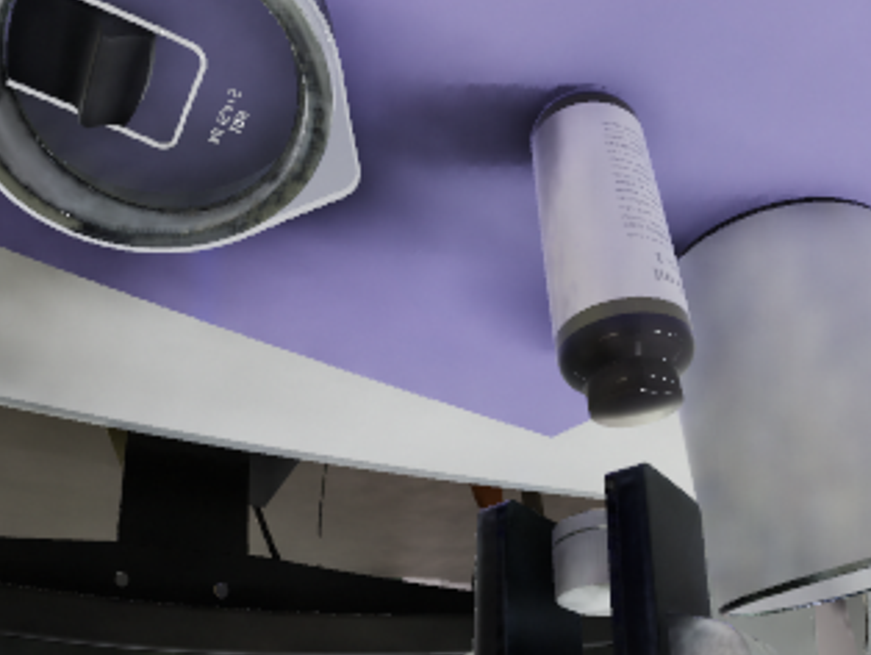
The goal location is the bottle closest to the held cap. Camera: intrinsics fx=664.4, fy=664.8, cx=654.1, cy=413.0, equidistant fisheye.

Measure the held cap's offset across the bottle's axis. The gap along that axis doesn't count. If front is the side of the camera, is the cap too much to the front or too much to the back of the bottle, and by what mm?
Too much to the back, 17.3 mm.
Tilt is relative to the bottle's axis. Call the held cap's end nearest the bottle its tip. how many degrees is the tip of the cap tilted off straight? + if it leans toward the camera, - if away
-9°
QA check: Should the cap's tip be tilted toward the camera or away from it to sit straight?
The tip should be tilted 9° toward the camera.
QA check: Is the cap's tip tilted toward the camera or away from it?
The tip is tilted 9° away from the camera.
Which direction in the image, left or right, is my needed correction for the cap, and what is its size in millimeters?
Right, 7.9 mm
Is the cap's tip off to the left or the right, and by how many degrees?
The right, 5°
